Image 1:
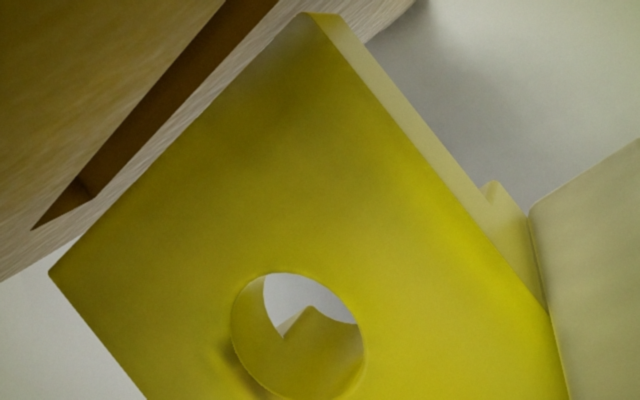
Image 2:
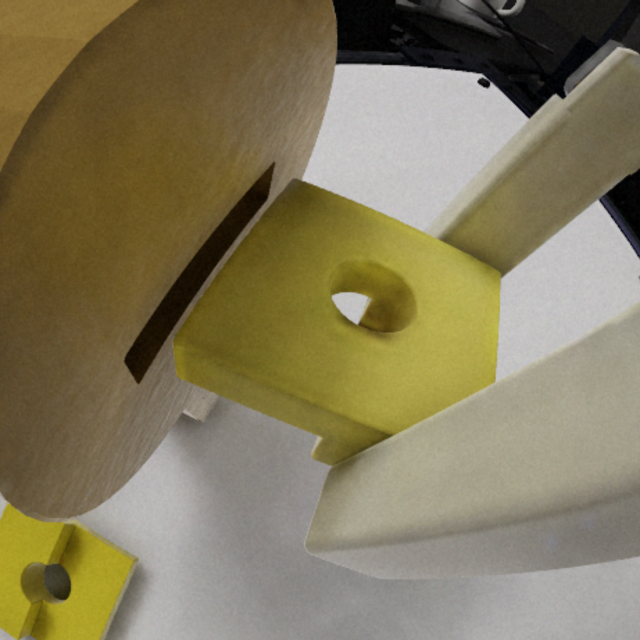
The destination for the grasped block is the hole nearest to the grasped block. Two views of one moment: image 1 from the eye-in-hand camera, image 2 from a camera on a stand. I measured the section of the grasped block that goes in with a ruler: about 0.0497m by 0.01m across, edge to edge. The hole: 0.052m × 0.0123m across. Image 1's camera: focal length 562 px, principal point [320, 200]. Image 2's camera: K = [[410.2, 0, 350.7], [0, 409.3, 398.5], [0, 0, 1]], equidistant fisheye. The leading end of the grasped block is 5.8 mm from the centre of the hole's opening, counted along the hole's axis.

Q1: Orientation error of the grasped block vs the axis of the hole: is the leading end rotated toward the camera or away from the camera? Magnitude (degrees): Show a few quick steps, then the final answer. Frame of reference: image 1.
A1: If it were straight, the grasped block would be seen about 81° from end-on
It's seen about 78° from end-on
Its tail end leans 81 - 78 = 3° toward the camera, so its leading end points away from the camera
Answer: Away, 3°
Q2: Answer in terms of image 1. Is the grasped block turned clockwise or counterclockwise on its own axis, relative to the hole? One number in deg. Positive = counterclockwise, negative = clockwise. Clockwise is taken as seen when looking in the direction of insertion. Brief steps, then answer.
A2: Across its leading end, its midline runs from [71, 260] to [321, 8]
Matched to the hole, that would run from [93, 248] to [304, 9]
So it's rolled about 9° clockwise
Answer: -9
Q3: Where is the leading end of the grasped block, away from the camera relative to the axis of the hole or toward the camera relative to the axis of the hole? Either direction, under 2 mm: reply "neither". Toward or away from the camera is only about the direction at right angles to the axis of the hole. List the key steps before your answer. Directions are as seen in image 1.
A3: Image 1: leading end at [176, 155], hole at [146, 121]
Image 2: leading end at [240, 258], hole at [207, 259]
Let g be the gap along the axis, d the offset away from image 1's camera, and s the offset to the right in image 1
s ≈ 0.3 mm
In image 1 it looks 5.1 mm out along the axis: 0.97 g + 0.22 d = 5.1
In image 2 it looks -2.6 mm across the axis (down is positive): 0.97 d - 0.24 s = -2.6
Solving: g = 5.8 mm, d = -2.6 mm
Answer: Toward
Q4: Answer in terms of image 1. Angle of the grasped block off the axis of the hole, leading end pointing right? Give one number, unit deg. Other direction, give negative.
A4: -1
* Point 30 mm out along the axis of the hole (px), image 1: [293, 311]
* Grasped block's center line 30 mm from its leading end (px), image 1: [332, 350]
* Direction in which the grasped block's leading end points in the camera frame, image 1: [-0.62, -0.78, 0.00]
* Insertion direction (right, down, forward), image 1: [-0.60, -0.80, -0.06]
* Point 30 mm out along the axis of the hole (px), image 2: [349, 327]
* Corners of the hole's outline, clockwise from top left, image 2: [275, 160], [268, 198], [138, 385], [123, 359]
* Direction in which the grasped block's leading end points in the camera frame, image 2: [-0.92, -0.38, -0.13]
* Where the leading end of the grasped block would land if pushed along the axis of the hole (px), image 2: [213, 246]
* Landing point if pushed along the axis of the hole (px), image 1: [145, 115]
